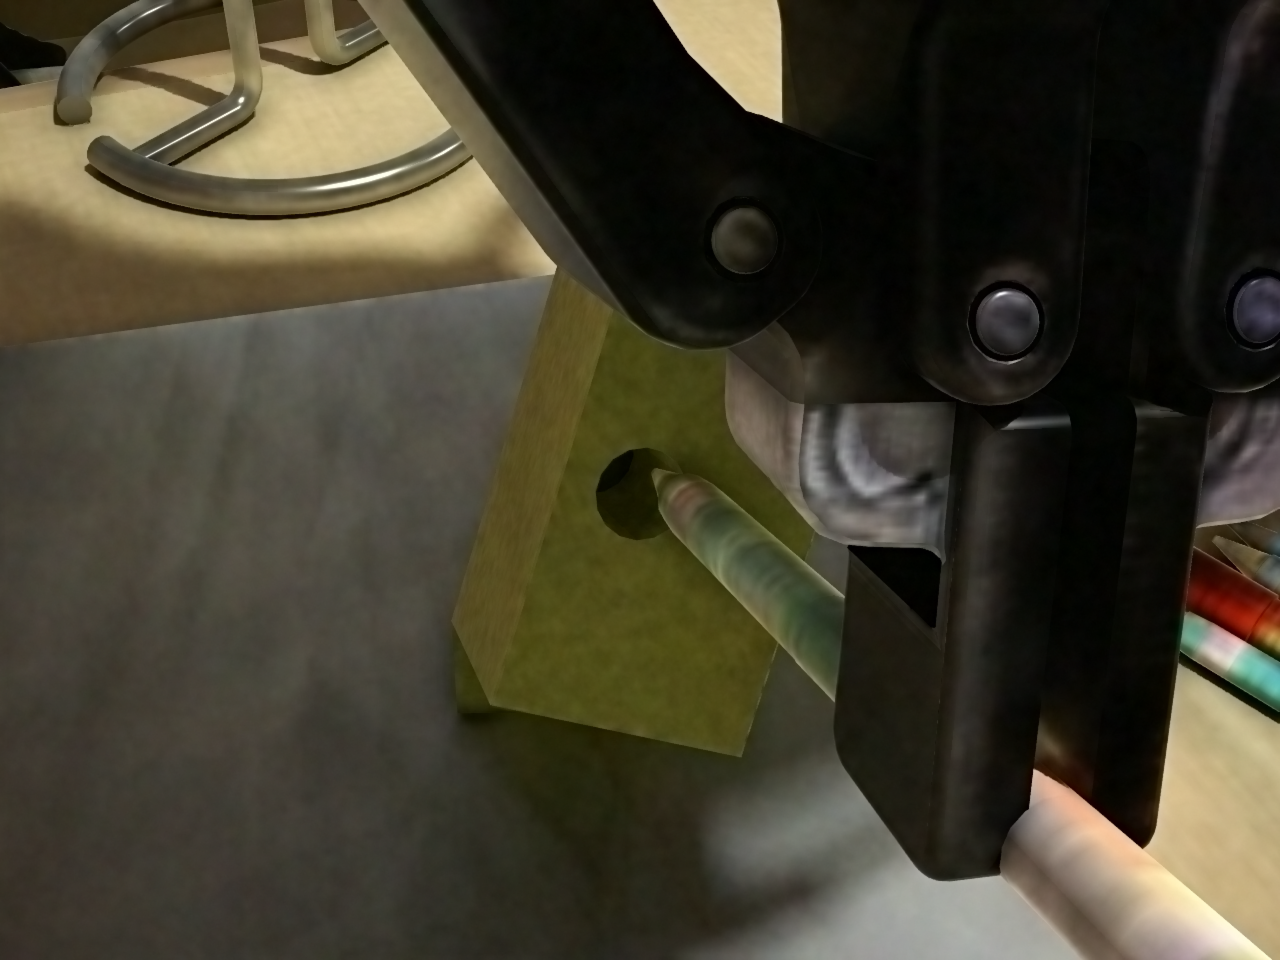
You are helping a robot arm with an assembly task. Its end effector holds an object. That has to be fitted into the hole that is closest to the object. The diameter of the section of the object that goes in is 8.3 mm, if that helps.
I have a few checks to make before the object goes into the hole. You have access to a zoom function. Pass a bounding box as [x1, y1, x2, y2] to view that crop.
[570, 340, 820, 590]
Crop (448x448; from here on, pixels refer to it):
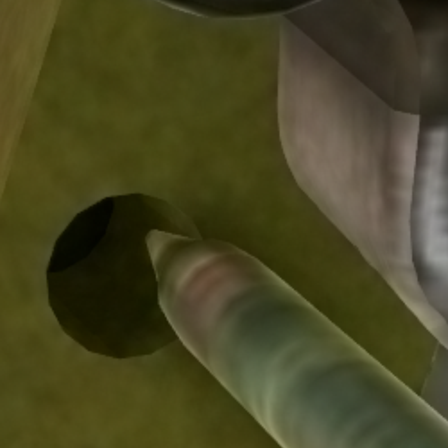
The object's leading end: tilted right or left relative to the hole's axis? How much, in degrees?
0 degrees
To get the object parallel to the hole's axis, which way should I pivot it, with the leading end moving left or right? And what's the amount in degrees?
0 degrees
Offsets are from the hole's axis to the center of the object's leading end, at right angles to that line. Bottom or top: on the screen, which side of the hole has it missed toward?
top
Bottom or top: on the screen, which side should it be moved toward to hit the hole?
bottom
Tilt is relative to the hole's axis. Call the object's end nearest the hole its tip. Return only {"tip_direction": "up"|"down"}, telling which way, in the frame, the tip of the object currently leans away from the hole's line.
{"tip_direction": "up"}
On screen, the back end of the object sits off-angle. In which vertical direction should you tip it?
Up
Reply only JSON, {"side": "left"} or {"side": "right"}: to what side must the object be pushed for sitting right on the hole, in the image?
{"side": "left"}
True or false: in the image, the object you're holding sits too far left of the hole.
False
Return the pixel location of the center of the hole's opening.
(128,276)
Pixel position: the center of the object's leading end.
(153,238)
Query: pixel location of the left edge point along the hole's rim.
(45,281)
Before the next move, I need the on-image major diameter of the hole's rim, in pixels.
170 px
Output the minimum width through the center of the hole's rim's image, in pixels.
157 px
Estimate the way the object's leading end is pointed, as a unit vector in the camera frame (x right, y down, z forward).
[-0.26, -0.26, 0.93]
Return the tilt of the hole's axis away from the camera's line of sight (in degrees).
20 degrees
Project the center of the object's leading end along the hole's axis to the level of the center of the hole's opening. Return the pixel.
(153,237)
